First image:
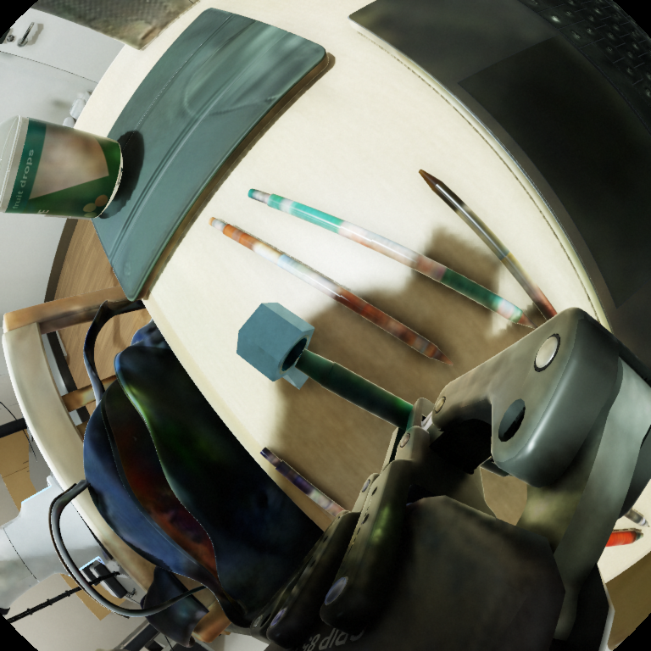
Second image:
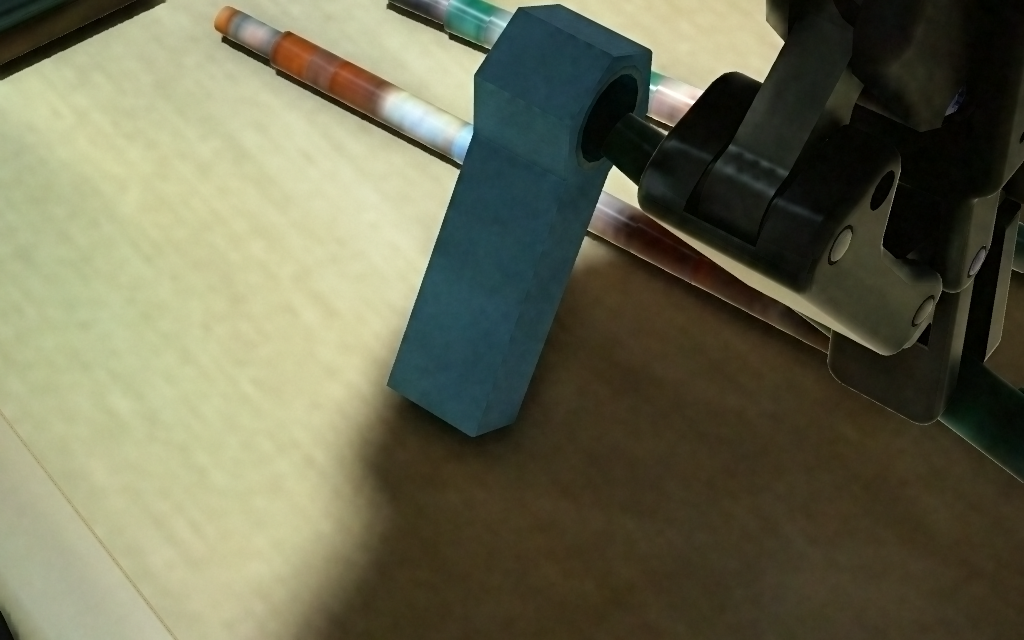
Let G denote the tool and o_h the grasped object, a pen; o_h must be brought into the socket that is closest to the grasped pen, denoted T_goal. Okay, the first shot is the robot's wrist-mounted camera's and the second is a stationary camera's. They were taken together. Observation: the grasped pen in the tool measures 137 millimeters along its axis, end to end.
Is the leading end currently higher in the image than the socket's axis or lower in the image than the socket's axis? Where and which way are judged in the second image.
lower

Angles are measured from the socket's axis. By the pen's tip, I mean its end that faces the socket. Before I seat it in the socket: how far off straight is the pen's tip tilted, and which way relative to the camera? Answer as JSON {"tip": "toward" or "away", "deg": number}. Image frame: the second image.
{"tip": "toward", "deg": 11}

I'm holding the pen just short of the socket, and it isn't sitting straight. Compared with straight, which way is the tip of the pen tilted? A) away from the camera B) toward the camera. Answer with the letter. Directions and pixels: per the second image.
B

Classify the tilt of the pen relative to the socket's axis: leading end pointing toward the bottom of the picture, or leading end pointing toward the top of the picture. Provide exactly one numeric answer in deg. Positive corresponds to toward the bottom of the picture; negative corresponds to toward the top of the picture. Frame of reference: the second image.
-9
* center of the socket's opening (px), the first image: (294, 354)
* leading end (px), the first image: (299, 357)
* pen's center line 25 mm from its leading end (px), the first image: (350, 386)
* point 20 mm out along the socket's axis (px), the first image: (334, 382)
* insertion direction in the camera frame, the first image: [-0.81, -0.54, 0.21]
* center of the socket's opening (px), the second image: (609, 118)
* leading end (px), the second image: (615, 133)
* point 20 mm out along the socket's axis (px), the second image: (703, 167)
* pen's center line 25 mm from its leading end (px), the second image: (727, 216)
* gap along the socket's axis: 1.8 mm
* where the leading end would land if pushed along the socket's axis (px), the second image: (607, 128)
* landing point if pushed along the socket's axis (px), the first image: (295, 355)
